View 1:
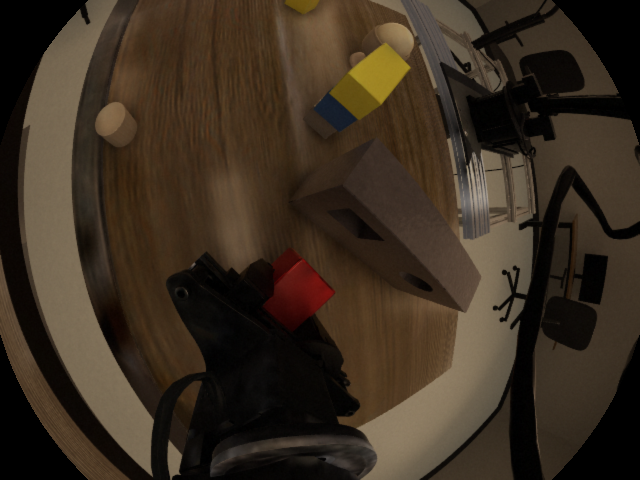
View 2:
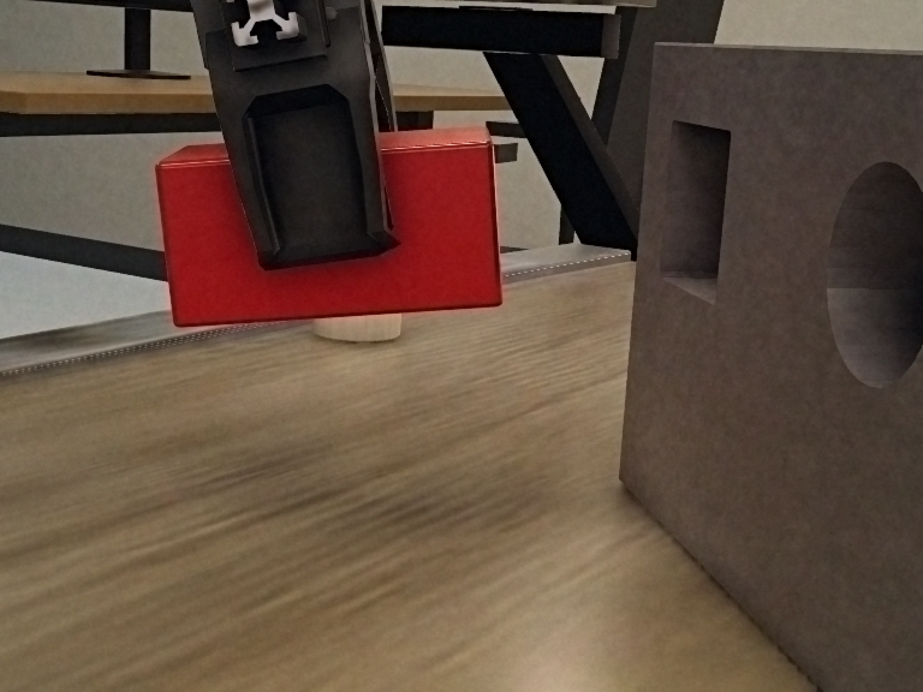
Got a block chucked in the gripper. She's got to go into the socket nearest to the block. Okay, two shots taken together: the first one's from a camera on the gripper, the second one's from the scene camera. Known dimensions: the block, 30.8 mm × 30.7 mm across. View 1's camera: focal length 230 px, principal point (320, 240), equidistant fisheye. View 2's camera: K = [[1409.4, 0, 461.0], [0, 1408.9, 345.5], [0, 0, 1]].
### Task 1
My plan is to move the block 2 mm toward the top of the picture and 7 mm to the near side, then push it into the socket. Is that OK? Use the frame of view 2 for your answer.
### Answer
No. Tilt the block's rear end 6° toward the top of the picture and 11° to the near side, pivoting on its leading end. Then make that move, and guide it straight in.
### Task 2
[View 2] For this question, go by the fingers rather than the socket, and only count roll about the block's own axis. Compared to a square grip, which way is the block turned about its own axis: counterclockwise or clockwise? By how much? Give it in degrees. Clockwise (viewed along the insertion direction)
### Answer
5° clockwise
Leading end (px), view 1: (312, 268)
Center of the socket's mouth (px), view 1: (354, 225)
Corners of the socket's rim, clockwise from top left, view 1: (325, 210), (349, 208), (385, 241), (357, 238)
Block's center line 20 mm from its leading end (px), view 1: (288, 290)
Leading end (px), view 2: (496, 212)
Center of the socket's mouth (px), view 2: (692, 208)
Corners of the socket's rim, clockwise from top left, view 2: (672, 119), (731, 131), (715, 306), (659, 276)
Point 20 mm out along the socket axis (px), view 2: (593, 205)
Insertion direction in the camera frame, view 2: [0.98, 0.01, 0.20]
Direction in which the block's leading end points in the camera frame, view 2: [1.00, -0.07, -0.01]
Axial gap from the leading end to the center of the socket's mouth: 37 mm
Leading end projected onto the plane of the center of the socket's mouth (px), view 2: (680, 218)
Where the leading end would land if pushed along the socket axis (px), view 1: (344, 219)
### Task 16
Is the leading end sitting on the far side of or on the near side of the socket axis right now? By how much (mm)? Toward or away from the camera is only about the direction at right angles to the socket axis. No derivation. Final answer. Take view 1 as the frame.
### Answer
0 mm
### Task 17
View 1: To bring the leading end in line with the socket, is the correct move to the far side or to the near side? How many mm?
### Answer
0 mm
